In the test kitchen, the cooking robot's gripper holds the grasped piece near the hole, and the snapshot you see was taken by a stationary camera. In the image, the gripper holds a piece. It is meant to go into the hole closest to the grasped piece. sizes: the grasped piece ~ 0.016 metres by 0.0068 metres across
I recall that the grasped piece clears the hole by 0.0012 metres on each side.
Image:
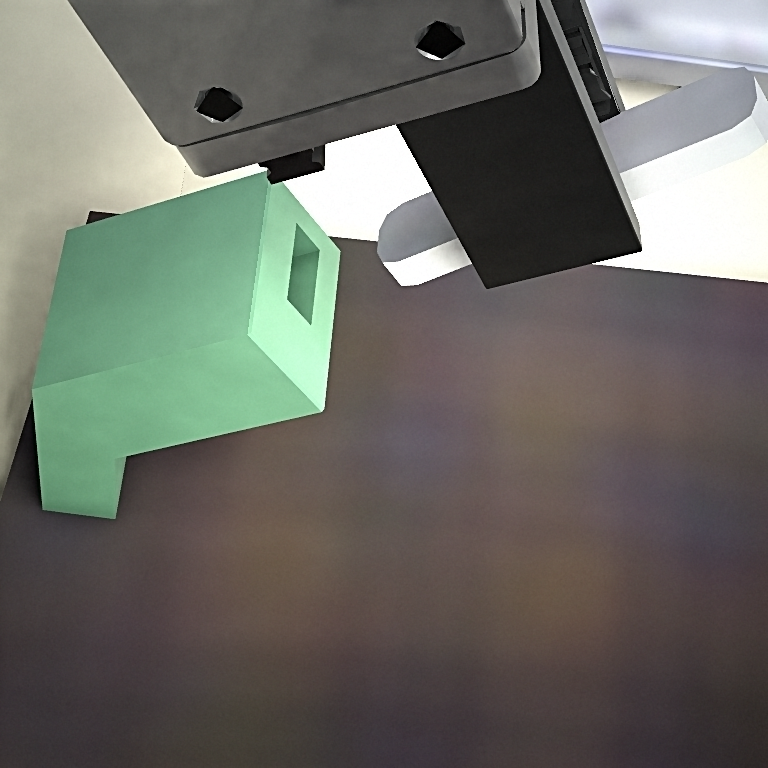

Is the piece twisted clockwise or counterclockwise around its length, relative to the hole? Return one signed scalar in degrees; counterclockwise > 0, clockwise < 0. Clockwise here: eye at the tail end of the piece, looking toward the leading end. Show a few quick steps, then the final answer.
Across its leading end, its midline runs from (377, 241) to (396, 264)
Matched to the hole, that would run from (377, 242) to (396, 262)
So it's rolled about 7° clockwise
Answer: -7

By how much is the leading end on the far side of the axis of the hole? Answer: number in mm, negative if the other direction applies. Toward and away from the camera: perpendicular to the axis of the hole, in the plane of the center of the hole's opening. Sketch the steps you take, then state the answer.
Leading end at (387, 252), hole at (303, 274)
Gap along the axis ≈ 18.0 mm
Pushed straight in, it lands at (305, 274)
Its miss has a component of 1.0 px away from the camera
Scale that way ≈ 2.3 px/mm
Offset = 1.0 / 2.3 = 0.4 mm
Answer: 0.4

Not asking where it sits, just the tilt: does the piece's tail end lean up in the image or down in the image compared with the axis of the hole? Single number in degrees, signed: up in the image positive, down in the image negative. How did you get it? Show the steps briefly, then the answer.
Leading end at (387, 252)
50 mm back along its center line: (629, 155)
If it were straight, that would be at (638, 185)
The difference has a component of 31.7 px up in the image
At about 5.69 px/mm, that's 31.7 / 5.69 = 5.6 mm
Its tail end leans asin(5.6 / 50) = 6° that way, so its leading end points down in the image
Answer: 6

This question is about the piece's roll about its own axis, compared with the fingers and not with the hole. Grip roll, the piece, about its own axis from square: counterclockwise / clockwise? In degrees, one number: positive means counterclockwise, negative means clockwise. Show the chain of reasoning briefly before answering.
Across its leading end, its midline runs from (377, 241) to (396, 264)
Square in the fingers, that would run from (377, 242) to (396, 262)
So it's rolled about 6° clockwise
Answer: -6

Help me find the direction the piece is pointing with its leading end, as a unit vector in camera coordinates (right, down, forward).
[-0.85, 0.31, 0.42]

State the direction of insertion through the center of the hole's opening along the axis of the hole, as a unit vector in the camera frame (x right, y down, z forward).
[-0.89, 0.20, 0.42]

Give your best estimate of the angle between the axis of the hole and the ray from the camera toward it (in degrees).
64°
